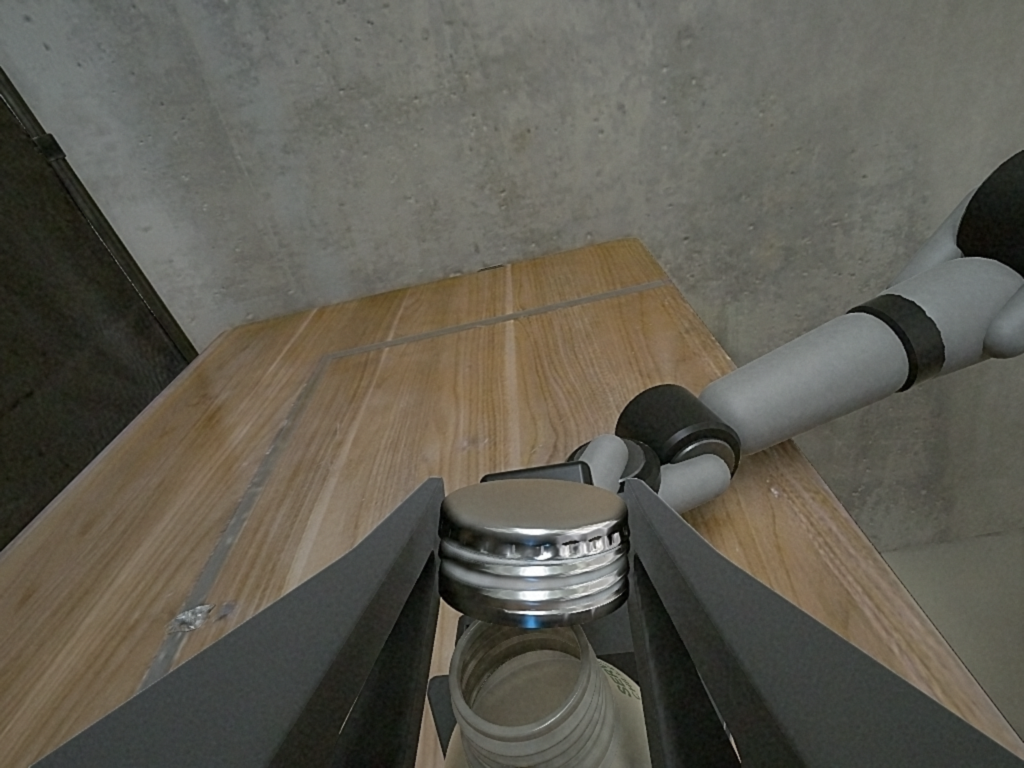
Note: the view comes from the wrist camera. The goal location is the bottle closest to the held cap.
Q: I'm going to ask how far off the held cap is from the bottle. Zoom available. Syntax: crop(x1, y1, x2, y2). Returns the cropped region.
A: crop(320, 318, 770, 768)
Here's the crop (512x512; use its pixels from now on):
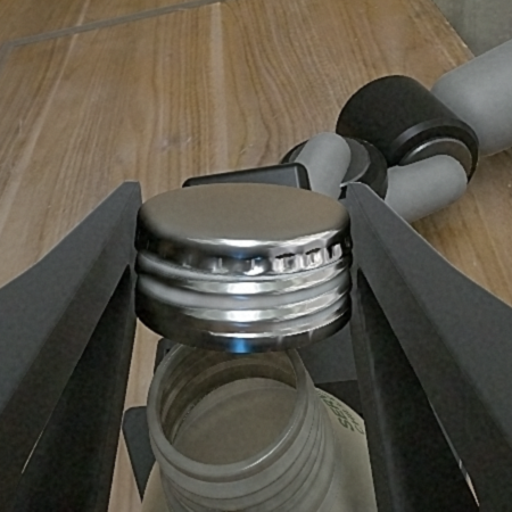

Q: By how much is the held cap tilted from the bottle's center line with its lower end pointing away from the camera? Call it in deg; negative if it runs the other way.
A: -24

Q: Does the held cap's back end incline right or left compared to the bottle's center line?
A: right

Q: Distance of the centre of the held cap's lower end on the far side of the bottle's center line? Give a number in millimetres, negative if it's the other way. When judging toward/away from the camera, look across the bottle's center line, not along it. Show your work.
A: Lower end at (242, 299), bottle at (224, 388)
Gap along the axis ≈ 25.8 mm
Pushed straight on, it lands at (268, 385)
Its miss has a component of 13.6 px toward the camera
Scale that way ≈ 4.57 px/mm
Offset = 13.6 / 4.57 = 3.0 mm
Answer: -3.0
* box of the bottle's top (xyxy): [144, 318, 307, 475]
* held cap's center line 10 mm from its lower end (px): (242, 244)
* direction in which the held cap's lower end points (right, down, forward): [0.00, 1.00, 0.06]
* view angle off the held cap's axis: 67°
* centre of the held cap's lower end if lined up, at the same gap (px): (194, 303)
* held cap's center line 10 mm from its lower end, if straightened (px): (230, 260)
